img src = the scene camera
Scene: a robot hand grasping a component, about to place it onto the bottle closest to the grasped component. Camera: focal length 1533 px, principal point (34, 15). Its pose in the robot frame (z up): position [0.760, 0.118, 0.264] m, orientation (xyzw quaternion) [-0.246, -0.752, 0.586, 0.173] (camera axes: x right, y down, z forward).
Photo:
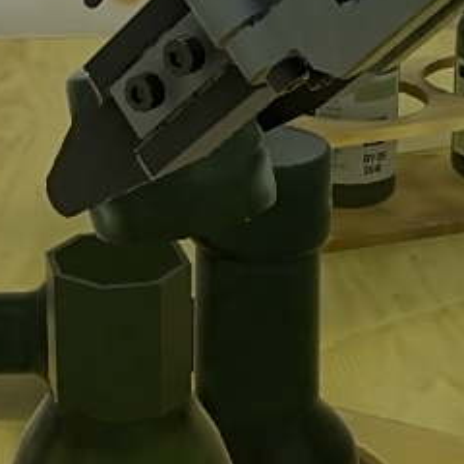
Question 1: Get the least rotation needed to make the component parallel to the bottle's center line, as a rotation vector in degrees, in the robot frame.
[-15, -3, 0]
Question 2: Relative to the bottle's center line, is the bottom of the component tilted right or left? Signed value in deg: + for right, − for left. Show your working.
Bottom at (187, 221)
10 mm back along its center line: (174, 164)
If it were straight, that would be at (186, 165)
The difference has a component of 12.1 px left
At about 5.94 px/mm, that's 12.1 / 5.94 = 2.0 mm
Its rear end leans asin(2.0 / 10) = 12° that way, so its bottom points right
=> 12
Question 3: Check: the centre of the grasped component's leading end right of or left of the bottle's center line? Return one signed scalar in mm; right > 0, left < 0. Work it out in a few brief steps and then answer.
Bottom at (187, 221), bottle at (117, 257)
Gap along the axis ≈ 10.8 mm
Pushed straight on, it lands at (187, 280)
Its miss has a component of 69.9 px right
Scale that way ≈ 5.73 px/mm
Offset = 69.9 / 5.73 = 12.2 mm
=> 12.2
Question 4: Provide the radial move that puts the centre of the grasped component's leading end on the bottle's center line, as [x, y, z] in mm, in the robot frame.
[3.6, -15.0, 0.0]
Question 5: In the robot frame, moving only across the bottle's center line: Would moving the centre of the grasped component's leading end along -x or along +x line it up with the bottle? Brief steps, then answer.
Move right ≈ -12.2 mm, along [-0.78, 0.63, 0.00]
Move farther from the camera ≈ 9.4 mm, along [-0.63, -0.78, 0.00]
x: -12.2 × -0.78 + 9.4 × -0.63 = 3.6 mm
=> +x
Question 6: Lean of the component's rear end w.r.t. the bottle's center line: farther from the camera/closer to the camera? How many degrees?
10° farther
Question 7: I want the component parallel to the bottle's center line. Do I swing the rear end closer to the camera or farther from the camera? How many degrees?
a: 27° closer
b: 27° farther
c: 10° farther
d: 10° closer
d
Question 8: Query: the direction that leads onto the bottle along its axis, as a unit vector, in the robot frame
[0.00, 0.00, -1.00]
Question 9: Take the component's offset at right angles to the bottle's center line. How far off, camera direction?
9.4 mm too close to the camera.
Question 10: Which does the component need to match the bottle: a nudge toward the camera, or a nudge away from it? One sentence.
It needs a nudge away from the camera.
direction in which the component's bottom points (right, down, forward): [0.22, 0.97, 0.06]
